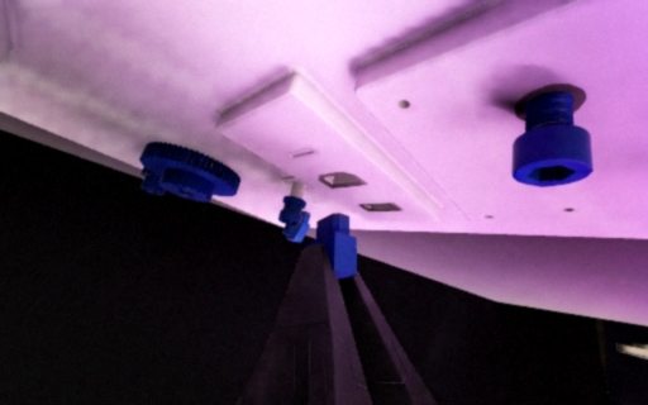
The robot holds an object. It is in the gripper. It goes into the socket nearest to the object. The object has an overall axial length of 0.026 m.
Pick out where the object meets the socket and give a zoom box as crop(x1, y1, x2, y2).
crop(270, 160, 410, 300)
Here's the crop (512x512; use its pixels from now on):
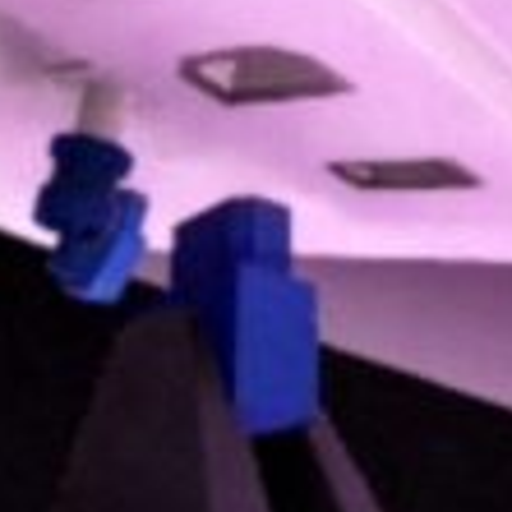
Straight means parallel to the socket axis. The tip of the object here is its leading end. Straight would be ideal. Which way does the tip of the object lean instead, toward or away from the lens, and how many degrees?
Away from the lens, 9.6°
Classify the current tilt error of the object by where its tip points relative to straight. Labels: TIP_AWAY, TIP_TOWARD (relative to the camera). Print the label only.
TIP_AWAY
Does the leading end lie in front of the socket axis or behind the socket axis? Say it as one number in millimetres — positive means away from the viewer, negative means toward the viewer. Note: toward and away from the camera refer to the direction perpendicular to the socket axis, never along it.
2
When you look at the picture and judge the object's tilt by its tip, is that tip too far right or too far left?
The tip is too far left.
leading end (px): (226, 219)
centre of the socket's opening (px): (255, 76)
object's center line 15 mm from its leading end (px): (223, 332)
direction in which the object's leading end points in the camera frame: [0.04, -0.89, 0.45]
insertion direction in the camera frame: [0.23, -0.93, 0.29]
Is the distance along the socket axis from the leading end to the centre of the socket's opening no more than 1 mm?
no
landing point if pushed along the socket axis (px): (257, 81)
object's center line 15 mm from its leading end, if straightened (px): (199, 333)
